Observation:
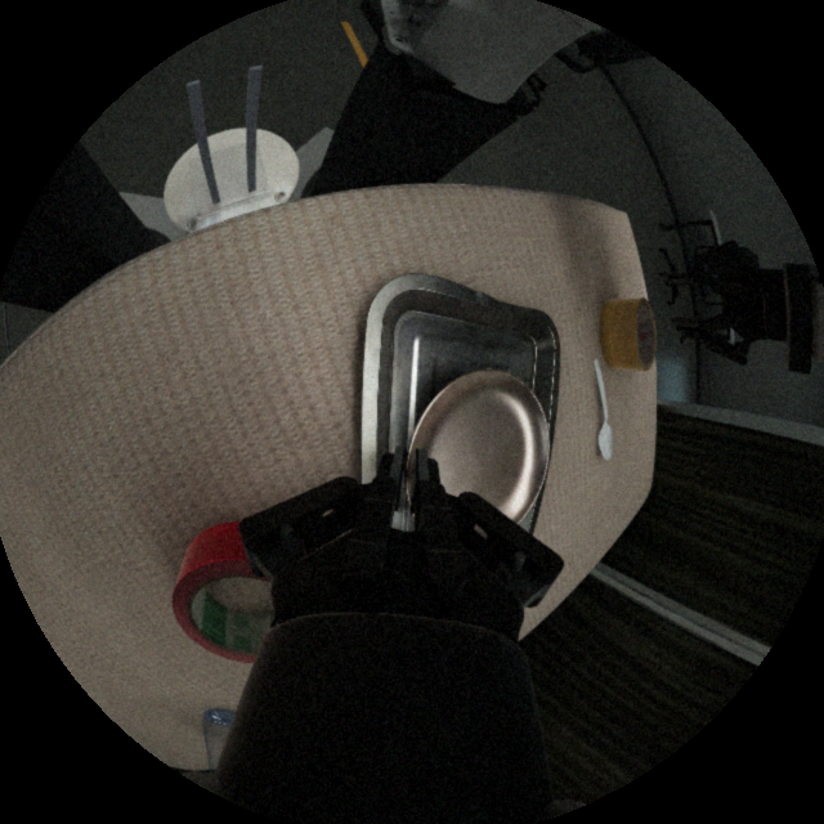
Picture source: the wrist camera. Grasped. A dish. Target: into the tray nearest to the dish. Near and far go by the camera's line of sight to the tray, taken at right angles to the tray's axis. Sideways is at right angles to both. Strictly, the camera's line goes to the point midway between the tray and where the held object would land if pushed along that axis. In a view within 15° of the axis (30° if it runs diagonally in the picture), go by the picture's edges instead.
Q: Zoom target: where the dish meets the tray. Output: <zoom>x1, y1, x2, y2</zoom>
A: <zoom>180, 210, 650, 680</zoom>
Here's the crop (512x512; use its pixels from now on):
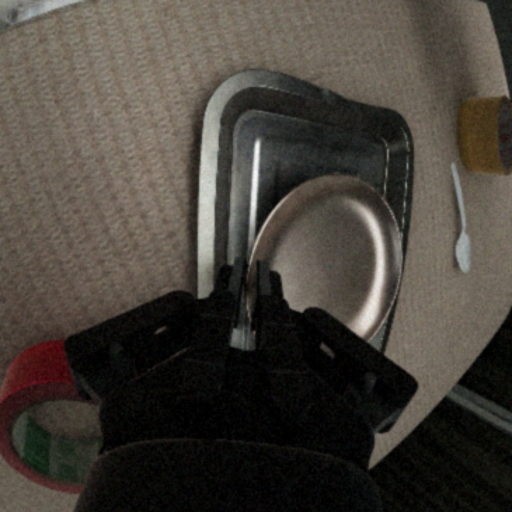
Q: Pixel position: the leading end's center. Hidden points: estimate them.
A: (327, 274)
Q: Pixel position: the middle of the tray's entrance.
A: (324, 271)
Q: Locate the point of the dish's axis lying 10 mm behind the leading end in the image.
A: (336, 277)
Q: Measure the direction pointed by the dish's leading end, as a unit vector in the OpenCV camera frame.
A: [-0.44, -0.07, 0.90]
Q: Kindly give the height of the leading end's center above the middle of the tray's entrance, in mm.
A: 5.2 mm
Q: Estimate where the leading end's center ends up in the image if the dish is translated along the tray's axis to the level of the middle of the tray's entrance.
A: (322, 272)
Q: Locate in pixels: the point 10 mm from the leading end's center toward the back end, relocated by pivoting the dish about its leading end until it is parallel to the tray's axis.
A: (336, 278)
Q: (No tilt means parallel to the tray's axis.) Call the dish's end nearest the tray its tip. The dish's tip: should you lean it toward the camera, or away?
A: toward
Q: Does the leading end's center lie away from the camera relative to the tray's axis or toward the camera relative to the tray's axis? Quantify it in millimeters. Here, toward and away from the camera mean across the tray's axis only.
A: toward, 1.4 mm
